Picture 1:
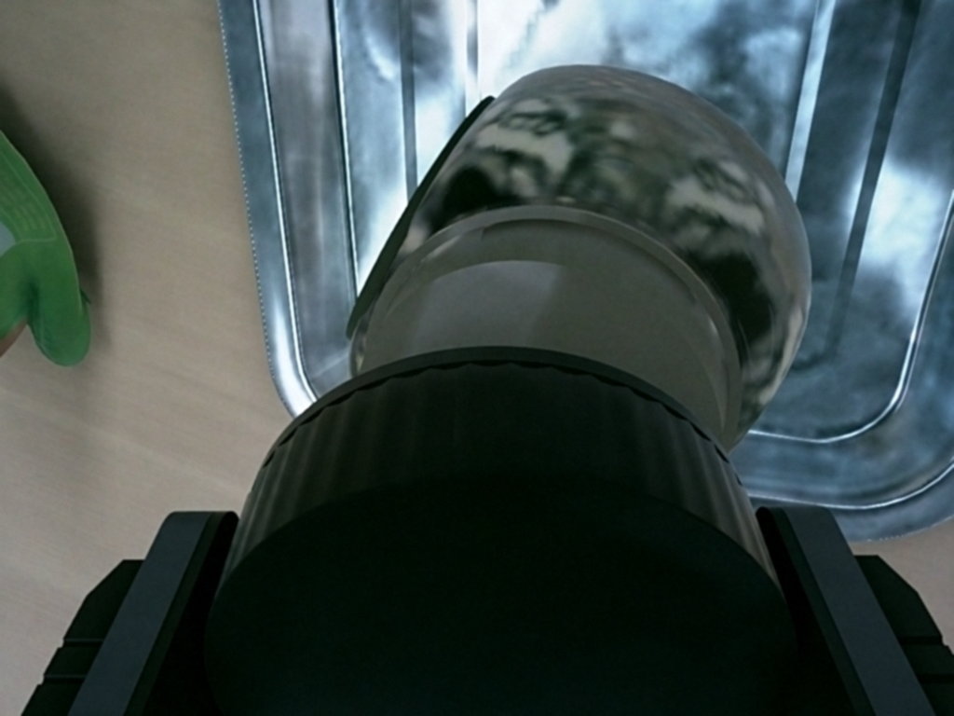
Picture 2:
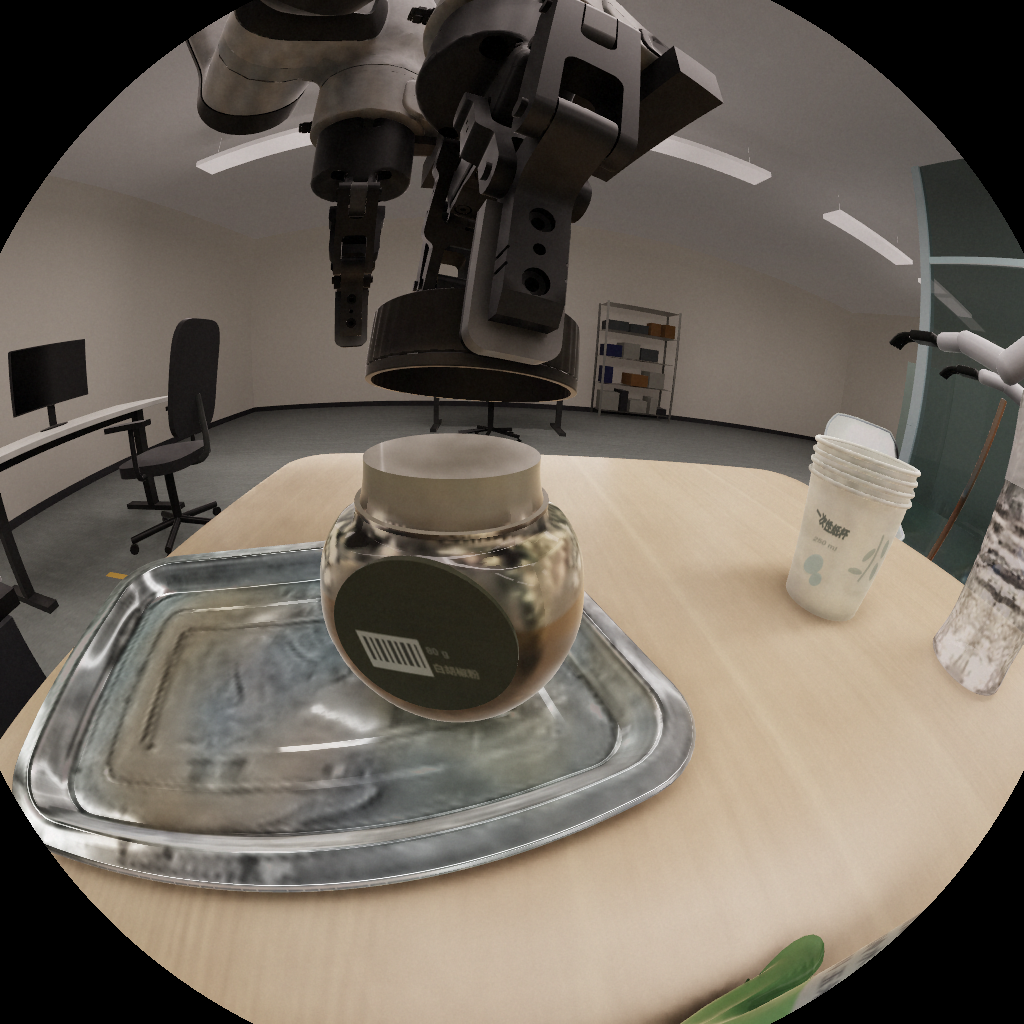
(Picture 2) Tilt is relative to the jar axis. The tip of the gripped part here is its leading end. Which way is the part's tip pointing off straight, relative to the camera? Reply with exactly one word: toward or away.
toward
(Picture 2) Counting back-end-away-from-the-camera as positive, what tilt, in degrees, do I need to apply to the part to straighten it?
-14 degrees
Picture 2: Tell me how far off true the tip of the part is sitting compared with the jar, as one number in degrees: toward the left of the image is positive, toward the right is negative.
3°
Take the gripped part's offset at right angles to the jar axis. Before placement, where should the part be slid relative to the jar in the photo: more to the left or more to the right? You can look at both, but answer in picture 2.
It should be slid more to the left.
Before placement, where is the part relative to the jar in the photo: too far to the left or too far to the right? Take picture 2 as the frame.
It's too far to the right.
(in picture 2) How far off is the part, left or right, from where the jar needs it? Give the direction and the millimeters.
5.3 mm right
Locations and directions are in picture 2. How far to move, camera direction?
0.9 mm toward the camera.
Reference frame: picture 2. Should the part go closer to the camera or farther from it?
Closer
